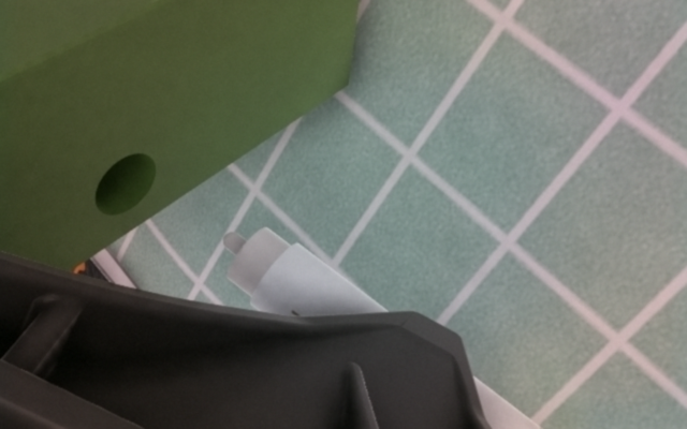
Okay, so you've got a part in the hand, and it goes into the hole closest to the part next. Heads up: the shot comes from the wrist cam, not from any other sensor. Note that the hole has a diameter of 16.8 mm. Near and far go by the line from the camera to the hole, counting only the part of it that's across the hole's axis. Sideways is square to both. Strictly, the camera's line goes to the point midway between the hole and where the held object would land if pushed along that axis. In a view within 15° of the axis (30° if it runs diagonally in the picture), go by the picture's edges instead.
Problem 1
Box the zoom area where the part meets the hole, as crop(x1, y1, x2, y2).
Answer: crop(0, 0, 390, 390)
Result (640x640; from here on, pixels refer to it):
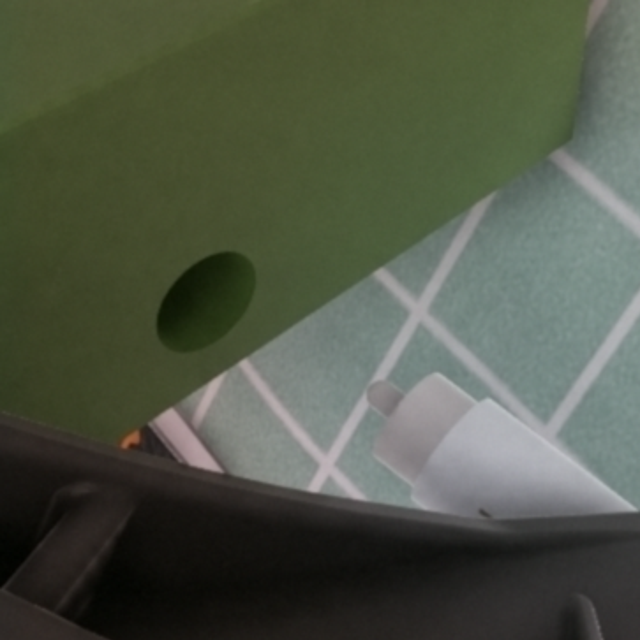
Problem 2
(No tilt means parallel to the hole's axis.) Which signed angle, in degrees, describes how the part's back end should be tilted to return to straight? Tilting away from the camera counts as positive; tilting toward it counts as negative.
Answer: -12°
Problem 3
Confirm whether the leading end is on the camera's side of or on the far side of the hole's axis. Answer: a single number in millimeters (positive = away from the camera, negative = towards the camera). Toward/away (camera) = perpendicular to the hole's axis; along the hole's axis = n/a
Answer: -5.9
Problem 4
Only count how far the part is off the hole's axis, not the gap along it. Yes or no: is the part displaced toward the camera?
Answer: Yes
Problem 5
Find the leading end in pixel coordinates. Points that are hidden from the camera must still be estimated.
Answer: (369, 386)
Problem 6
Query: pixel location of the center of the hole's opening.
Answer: (207, 302)
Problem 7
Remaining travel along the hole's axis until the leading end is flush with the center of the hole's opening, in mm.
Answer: 31.1 mm
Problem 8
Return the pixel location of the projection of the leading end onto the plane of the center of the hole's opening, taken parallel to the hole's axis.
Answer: (212, 257)
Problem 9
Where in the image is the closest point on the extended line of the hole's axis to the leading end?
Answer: (360, 430)
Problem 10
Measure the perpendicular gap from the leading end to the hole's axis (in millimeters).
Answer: 7.8
